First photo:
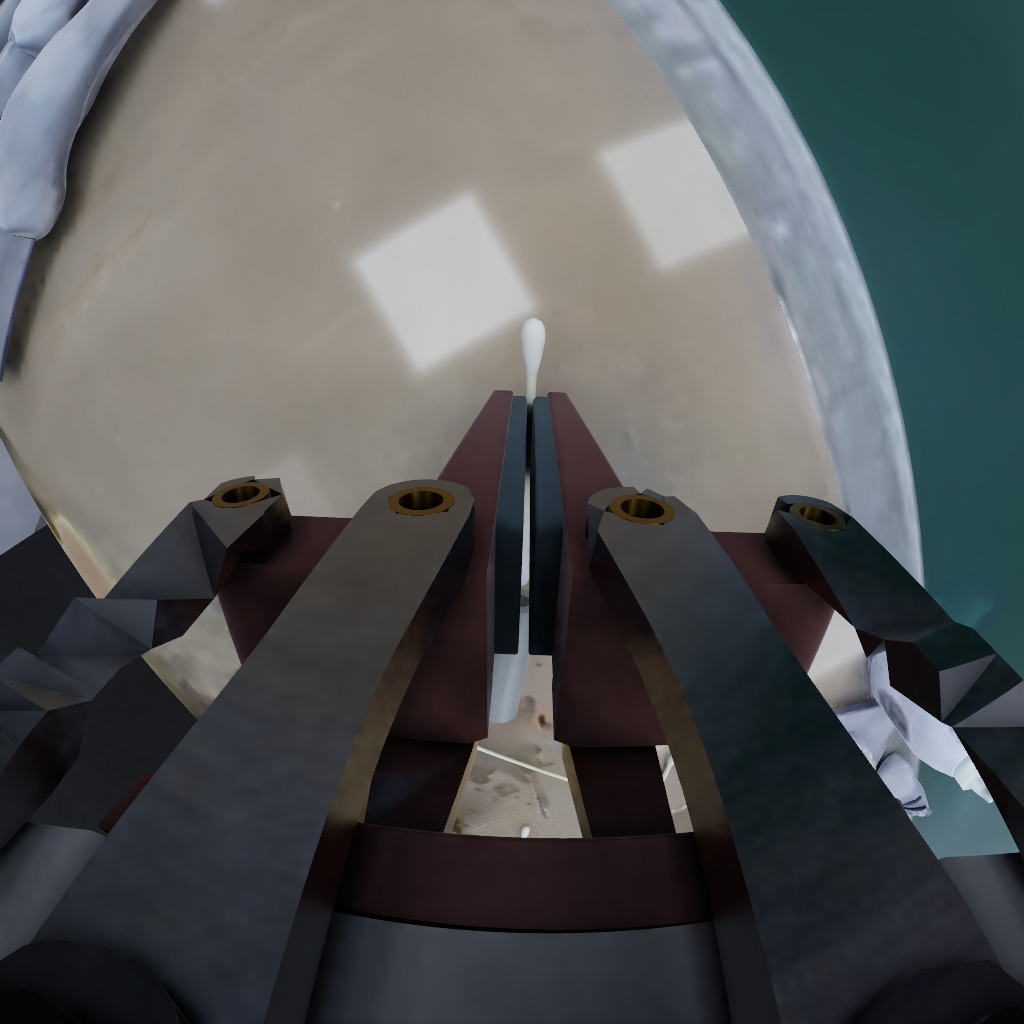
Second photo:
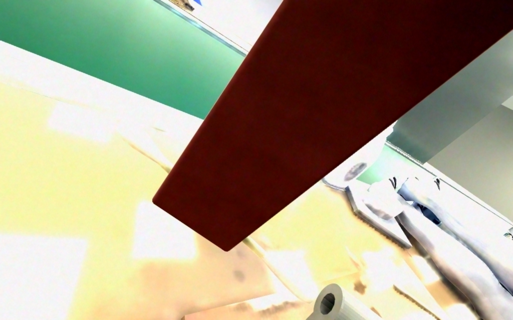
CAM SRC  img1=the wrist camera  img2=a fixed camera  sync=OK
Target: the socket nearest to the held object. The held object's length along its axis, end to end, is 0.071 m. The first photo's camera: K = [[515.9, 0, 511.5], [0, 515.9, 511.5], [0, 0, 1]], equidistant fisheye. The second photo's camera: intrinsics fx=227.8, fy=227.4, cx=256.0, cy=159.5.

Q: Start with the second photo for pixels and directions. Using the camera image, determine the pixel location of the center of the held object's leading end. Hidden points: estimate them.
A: [312, 300]
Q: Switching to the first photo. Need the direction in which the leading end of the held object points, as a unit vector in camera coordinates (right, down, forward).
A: [-0.02, 0.81, 0.59]
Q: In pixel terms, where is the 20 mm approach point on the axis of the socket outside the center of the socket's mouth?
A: [532, 533]
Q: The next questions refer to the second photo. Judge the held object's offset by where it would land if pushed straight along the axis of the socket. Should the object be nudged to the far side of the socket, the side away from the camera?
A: No
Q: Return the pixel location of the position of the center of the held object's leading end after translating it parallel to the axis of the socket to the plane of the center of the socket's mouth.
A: [320, 307]
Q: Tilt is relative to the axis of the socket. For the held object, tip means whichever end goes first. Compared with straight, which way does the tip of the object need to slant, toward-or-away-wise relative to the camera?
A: Toward the camera
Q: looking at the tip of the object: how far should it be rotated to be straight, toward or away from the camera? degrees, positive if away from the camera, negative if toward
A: -15°
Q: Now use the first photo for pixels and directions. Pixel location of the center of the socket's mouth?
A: [519, 600]
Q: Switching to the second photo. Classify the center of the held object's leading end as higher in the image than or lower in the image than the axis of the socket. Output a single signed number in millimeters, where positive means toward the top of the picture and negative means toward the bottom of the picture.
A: -1.9
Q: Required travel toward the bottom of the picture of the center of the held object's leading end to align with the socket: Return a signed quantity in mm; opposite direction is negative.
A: -1.9
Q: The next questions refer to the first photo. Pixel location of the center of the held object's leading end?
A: [521, 584]
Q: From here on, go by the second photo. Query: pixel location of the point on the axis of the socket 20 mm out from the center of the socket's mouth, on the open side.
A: [273, 262]
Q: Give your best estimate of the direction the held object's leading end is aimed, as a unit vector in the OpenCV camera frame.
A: [0.66, 0.71, 0.24]
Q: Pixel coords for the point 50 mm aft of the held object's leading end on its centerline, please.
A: [188, 186]
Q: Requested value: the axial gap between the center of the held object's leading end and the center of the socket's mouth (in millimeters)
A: 3.3 mm
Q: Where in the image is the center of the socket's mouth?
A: [327, 303]
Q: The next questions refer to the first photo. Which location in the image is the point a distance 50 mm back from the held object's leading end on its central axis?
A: [529, 413]
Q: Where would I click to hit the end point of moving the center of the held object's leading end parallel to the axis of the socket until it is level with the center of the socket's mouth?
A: [519, 594]
